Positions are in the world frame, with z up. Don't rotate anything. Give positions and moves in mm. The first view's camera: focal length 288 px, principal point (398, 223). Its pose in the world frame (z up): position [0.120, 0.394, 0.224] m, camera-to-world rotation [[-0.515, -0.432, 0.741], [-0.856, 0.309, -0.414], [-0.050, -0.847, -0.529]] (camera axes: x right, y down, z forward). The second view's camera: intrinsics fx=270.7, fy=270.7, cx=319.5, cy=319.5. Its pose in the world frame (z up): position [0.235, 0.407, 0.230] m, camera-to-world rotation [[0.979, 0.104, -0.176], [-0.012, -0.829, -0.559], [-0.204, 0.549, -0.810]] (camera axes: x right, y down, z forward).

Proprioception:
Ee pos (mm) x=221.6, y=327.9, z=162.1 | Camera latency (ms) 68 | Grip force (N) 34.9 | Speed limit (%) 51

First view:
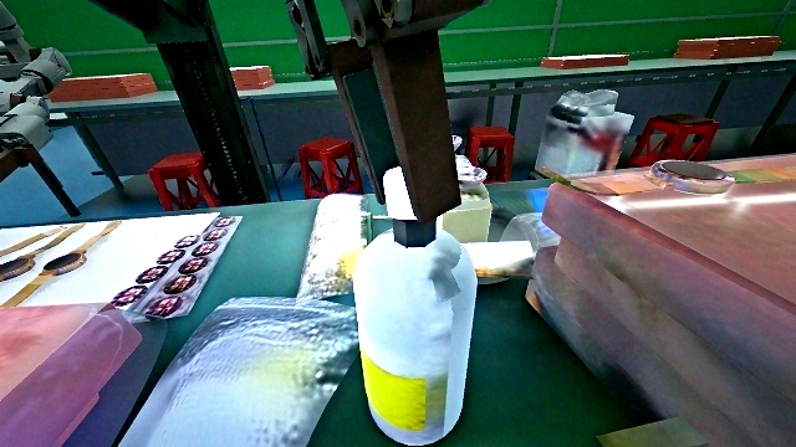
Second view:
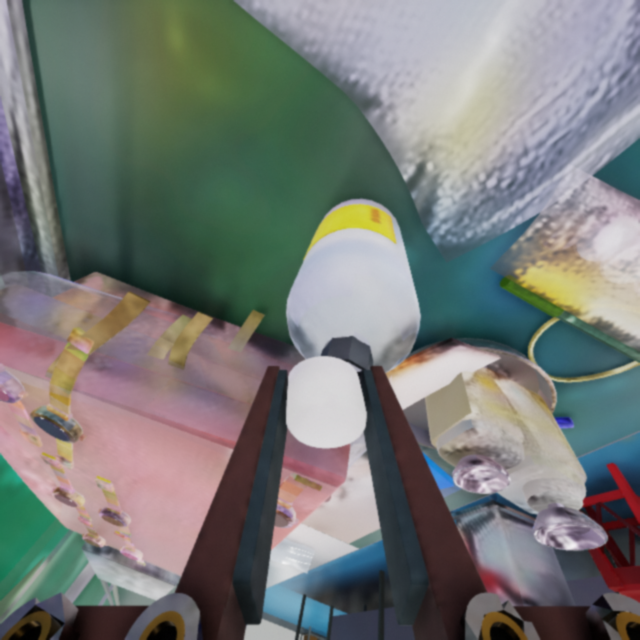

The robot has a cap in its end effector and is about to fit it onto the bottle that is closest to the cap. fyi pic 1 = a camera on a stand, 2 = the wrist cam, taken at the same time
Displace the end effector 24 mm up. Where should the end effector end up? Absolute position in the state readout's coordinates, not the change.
x=221.6, y=327.9, z=186.1
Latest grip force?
34.9 N
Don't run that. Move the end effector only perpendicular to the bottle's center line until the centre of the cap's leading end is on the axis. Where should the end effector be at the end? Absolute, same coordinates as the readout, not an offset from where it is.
x=228.7, y=325.1, z=162.1
